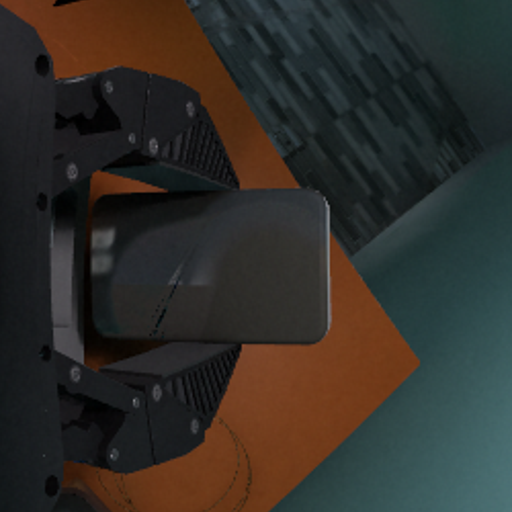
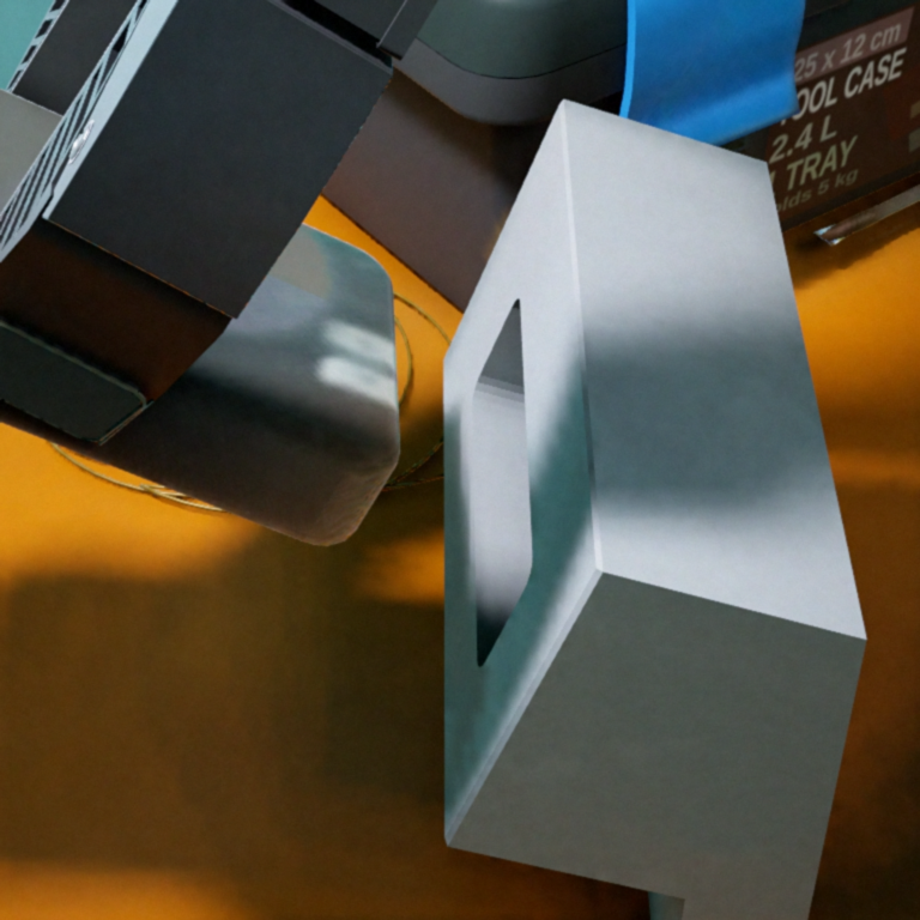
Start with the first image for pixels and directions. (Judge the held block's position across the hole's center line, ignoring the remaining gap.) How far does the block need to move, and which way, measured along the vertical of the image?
4.7 mm toward the top

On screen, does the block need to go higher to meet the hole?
Yes

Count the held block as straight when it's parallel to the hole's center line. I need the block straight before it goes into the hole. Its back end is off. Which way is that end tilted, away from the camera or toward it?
Toward the camera.

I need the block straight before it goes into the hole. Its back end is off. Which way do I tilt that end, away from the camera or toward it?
Away from the camera.

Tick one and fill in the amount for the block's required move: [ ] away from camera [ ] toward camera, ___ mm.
Away from camera, 3.3 mm

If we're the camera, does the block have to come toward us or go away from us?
away from us

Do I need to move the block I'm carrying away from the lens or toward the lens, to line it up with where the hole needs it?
I need to move it away from the lens.

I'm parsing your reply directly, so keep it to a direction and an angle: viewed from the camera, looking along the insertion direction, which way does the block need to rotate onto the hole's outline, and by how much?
clockwise 7°
